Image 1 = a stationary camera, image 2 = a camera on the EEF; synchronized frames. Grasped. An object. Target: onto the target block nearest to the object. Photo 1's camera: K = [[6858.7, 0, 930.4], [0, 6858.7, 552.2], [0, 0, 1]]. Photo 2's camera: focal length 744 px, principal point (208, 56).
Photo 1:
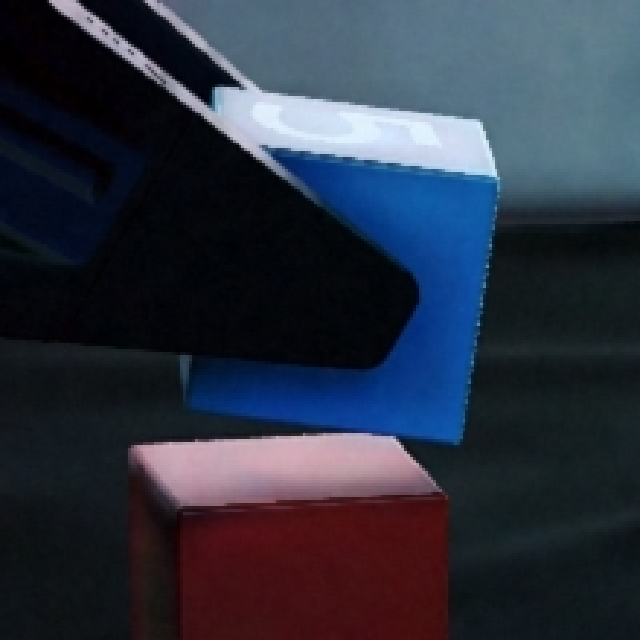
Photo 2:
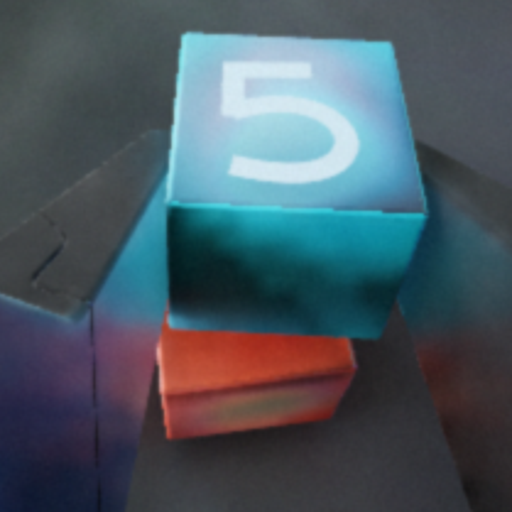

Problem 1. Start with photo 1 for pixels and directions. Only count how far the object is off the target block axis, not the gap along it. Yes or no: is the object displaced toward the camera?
Yes

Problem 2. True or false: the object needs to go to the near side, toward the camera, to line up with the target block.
False

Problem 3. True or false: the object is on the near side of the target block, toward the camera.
True

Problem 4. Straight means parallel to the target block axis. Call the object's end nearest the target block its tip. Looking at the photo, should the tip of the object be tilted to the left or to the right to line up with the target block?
To the right.

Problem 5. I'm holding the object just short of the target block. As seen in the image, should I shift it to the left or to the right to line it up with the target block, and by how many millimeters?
To the left, 3 mm

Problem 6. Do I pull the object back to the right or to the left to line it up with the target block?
left

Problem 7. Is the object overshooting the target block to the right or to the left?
right
